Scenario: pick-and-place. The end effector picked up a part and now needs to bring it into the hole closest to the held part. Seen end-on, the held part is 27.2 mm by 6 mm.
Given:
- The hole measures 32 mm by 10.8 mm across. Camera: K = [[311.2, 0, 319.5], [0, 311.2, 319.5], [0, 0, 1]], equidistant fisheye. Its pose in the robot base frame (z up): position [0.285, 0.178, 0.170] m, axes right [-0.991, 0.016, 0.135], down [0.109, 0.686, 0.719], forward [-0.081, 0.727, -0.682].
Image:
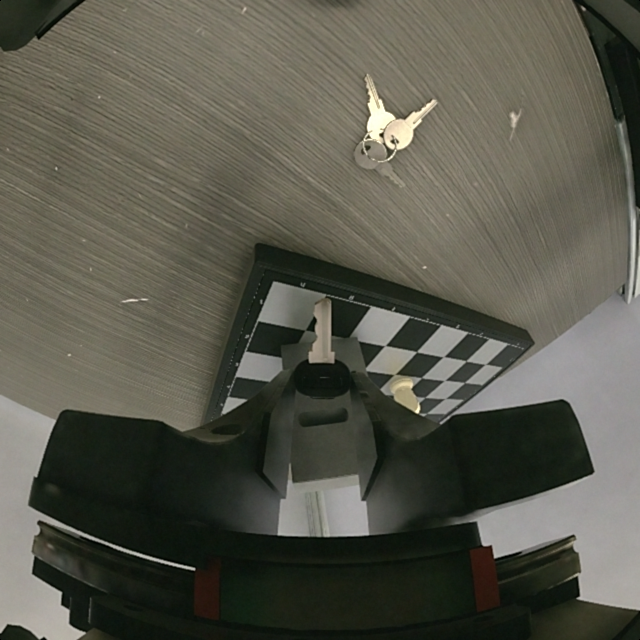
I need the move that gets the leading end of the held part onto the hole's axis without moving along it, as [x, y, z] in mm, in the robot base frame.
[-1.3, 0.0, -7.9]
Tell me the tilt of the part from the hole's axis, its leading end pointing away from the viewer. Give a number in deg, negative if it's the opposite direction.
-2
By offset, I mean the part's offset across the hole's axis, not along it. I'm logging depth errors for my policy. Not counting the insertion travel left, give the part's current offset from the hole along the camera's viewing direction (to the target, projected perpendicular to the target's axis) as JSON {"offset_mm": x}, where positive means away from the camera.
{"offset_mm": -8.0}
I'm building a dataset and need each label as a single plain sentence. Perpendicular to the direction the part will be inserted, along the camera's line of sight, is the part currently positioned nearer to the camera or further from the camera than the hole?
It is positioned nearer to the camera.
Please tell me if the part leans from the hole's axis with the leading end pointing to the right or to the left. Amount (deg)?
0 deg
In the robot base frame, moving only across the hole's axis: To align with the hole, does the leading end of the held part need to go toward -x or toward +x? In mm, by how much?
-x, 1.3 mm
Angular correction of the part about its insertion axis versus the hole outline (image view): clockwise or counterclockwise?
counterclockwise
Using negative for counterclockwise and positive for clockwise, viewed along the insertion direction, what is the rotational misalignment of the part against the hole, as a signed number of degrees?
+10°
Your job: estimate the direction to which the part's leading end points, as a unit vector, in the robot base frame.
[0.00, 1.00, 0.03]
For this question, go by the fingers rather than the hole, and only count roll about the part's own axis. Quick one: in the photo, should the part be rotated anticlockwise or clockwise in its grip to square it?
It should be rotated anticlockwise in its grip.
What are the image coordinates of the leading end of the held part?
(322, 395)
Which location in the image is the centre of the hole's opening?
(323, 417)
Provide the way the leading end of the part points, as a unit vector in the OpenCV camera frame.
[0.02, 0.71, 0.71]
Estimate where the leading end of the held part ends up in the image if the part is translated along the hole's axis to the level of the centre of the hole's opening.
(323, 428)
